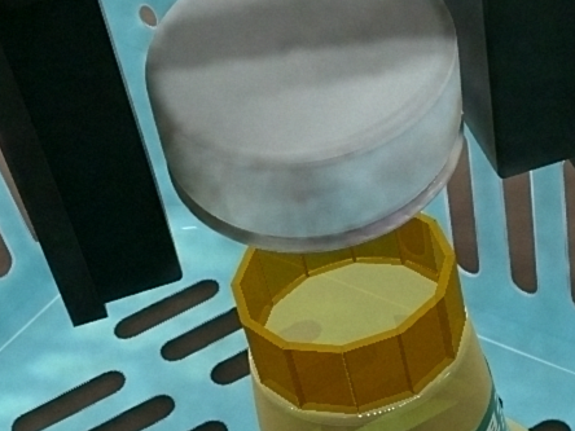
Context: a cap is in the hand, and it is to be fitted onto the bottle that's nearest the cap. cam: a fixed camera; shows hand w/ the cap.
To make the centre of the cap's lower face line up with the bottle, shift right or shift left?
Left

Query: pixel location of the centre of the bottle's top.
[341, 270]

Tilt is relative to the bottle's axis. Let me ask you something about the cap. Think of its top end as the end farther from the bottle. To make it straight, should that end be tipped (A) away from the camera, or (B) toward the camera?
A

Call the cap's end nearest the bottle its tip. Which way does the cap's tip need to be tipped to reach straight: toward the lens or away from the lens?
Toward the lens, by 12°.

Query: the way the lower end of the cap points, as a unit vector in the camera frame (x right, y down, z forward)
[0.14, 0.67, 0.73]

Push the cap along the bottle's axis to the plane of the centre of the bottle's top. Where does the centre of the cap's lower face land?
[350, 287]

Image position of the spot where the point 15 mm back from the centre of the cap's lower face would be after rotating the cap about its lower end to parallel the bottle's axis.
[289, 40]

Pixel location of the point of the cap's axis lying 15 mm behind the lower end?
[299, 53]

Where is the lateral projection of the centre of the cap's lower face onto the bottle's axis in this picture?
[303, 119]

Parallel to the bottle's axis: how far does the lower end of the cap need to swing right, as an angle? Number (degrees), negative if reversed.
+3

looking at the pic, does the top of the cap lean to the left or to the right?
right

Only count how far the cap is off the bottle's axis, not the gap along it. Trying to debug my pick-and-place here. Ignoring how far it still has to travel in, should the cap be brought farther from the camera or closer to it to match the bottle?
Farther

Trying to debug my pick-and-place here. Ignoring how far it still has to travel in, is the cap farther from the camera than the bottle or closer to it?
Closer

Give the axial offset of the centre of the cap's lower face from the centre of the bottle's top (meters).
0.027 m

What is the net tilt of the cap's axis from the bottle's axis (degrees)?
12 deg
